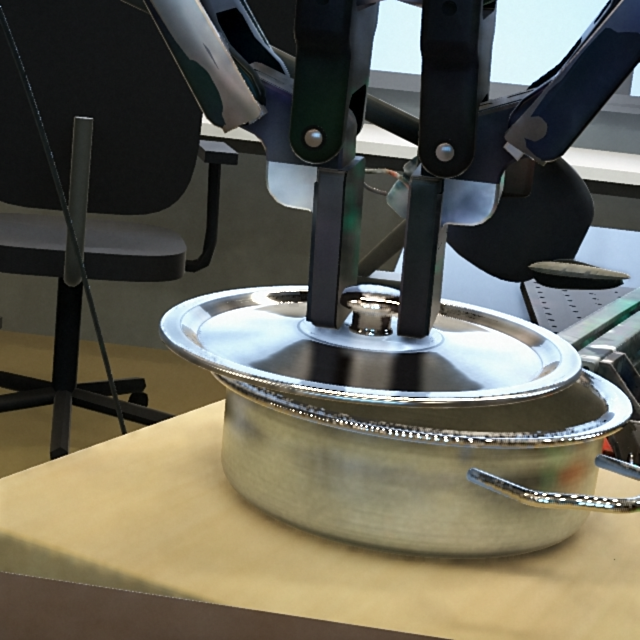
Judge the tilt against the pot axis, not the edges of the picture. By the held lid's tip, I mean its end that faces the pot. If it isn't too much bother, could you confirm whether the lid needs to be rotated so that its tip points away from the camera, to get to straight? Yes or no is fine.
No
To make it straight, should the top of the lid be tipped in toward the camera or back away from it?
It should be tipped 2 degrees back away from the camera.
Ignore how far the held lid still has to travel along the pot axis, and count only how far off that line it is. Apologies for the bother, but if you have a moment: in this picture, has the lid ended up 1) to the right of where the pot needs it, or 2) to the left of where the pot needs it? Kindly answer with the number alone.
2
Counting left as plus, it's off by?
12.1 mm
